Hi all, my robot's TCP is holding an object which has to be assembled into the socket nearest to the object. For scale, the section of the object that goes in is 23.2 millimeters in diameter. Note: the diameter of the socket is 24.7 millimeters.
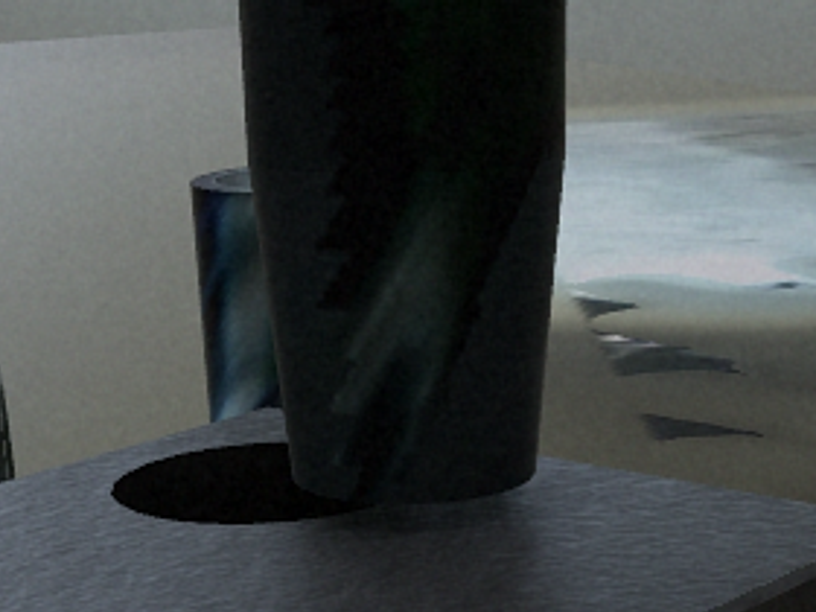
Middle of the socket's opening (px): [266, 480]
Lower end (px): [414, 472]
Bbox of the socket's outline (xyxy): [110, 441, 420, 524]
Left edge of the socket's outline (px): [110, 488]
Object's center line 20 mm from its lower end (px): [407, 209]
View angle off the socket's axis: 74.9°
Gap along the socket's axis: 2.0 mm
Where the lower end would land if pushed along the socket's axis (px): [415, 497]
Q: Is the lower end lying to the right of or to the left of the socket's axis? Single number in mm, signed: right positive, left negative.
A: 11.7
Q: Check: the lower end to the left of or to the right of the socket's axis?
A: Right
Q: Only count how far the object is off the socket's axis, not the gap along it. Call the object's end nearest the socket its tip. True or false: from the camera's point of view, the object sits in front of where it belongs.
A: True
